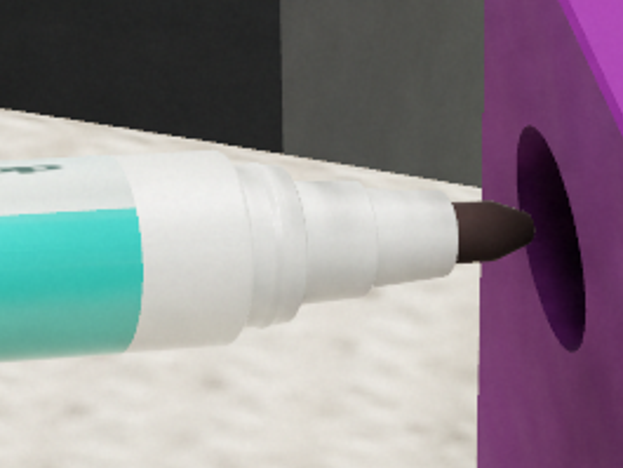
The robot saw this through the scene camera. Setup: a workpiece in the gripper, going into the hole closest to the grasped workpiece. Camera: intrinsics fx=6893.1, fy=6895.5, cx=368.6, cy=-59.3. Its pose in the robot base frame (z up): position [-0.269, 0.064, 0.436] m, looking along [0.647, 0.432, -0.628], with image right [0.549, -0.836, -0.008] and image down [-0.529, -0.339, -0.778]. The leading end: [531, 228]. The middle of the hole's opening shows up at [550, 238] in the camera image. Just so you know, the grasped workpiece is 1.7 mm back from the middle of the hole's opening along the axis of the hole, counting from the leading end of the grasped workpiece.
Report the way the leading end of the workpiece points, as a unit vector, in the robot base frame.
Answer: [0.76, -0.62, -0.19]
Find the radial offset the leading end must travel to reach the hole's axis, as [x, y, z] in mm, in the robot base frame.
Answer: [0.1, 0.1, -1.7]
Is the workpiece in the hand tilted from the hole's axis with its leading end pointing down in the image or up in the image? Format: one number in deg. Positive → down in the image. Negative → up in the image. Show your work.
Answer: Leading end at [531, 228]
30 mm back along its center line: [184, 250]
If it were straight, that would be at [177, 299]
The difference has a component of 46.6 px up in the image
At about 12.44 px/mm, that's 46.6 / 12.44 = 3.7 mm
Its back end leans asin(3.7 / 30) = 7° that way, so its leading end points down in the image
=> +7
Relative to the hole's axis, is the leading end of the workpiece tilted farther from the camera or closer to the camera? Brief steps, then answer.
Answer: If it were straight, the workpiece would be seen about 77° from end-on
It's seen about 69° from end-on
Its back end leans 77 - 69 = 8° closer to the camera, so its leading end points farther from the camera
=> farther
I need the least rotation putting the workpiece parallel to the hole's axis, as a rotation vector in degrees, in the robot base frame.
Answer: [-7, -8, -1]
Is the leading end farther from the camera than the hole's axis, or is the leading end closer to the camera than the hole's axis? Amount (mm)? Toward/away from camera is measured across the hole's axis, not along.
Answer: 1.3 mm closer
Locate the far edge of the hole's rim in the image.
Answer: [524, 243]
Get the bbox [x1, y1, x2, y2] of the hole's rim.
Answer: [516, 125, 585, 352]
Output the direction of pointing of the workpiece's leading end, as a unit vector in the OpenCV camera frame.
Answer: [0.94, -0.04, 0.34]
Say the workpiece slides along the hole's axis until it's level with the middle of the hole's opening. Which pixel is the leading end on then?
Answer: [551, 224]
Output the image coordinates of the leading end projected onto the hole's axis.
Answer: [531, 242]
